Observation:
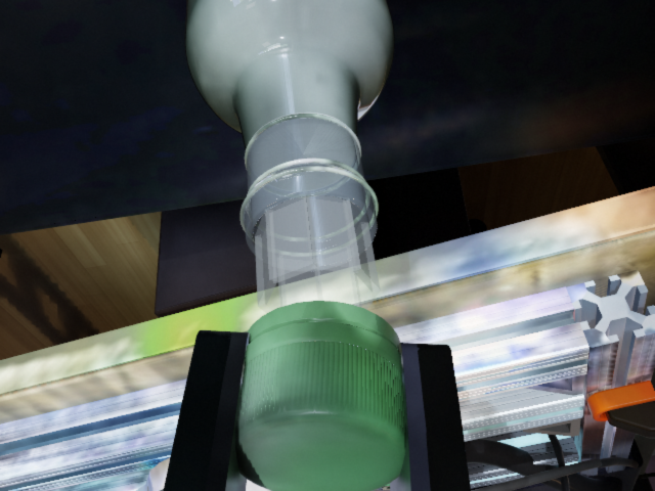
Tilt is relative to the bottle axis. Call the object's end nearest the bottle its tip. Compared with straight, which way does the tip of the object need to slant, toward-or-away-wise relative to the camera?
Toward the camera
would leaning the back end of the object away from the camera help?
yes
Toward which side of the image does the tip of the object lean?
Right
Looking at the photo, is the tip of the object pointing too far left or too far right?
It's pointing too far right.
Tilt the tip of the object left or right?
Left
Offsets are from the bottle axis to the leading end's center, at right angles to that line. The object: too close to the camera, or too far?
Too close
